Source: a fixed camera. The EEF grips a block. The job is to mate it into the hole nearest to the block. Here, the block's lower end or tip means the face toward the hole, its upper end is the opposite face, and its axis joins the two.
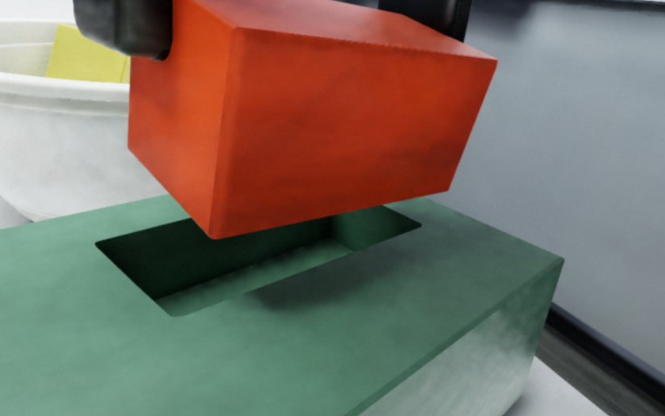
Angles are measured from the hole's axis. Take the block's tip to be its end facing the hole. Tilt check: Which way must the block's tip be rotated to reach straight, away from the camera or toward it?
The tip must be rotated 7° toward the camera.

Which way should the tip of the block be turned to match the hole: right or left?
Right

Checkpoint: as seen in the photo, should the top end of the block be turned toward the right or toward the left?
left

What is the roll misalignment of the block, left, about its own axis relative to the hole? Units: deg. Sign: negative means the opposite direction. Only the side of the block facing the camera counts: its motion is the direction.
1

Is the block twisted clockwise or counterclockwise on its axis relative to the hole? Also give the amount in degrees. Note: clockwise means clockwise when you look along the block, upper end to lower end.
Clockwise, 1°

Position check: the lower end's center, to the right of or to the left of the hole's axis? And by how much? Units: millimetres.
Right, 6.2 mm

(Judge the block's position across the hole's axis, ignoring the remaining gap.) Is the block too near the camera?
Yes

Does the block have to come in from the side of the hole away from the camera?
No

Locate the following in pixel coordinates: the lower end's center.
(311, 174)

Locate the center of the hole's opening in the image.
(278, 233)

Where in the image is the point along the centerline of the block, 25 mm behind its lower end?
(344, 47)

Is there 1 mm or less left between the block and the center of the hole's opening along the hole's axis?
No

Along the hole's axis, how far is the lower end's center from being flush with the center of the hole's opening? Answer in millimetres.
15.5 mm

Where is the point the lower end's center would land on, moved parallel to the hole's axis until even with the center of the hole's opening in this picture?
(307, 244)

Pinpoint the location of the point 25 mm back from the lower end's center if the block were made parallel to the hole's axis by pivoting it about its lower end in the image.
(319, 39)
